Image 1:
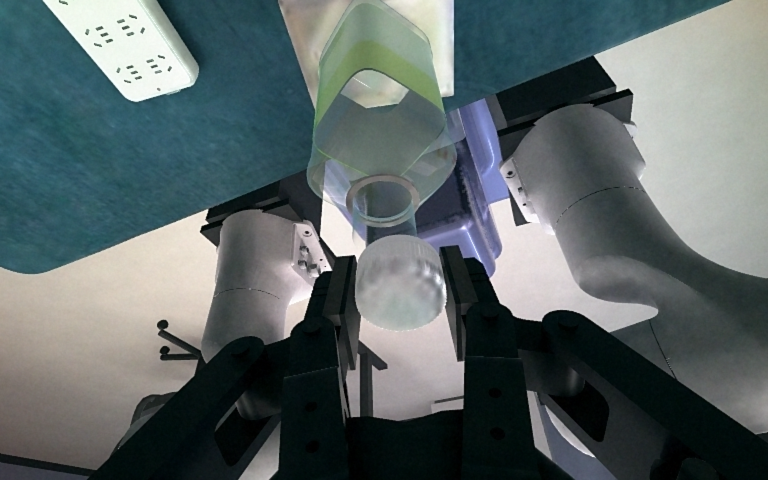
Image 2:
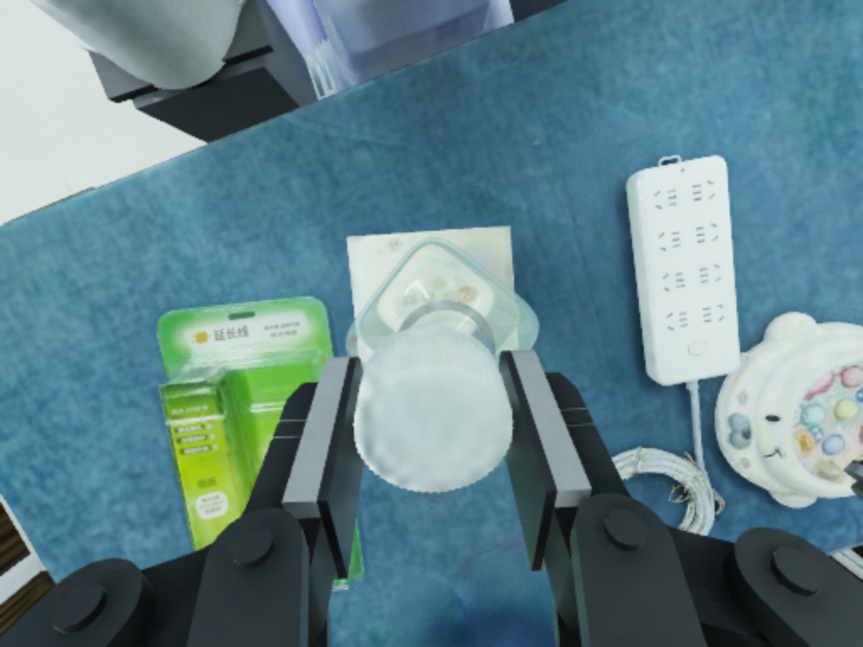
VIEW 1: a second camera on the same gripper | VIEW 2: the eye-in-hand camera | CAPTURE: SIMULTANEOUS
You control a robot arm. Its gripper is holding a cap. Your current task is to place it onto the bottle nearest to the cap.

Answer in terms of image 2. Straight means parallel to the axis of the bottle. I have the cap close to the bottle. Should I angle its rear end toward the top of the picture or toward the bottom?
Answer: Top
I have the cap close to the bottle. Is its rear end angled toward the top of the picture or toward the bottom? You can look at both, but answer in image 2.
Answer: Bottom
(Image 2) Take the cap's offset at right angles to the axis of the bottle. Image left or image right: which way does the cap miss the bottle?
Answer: Image left
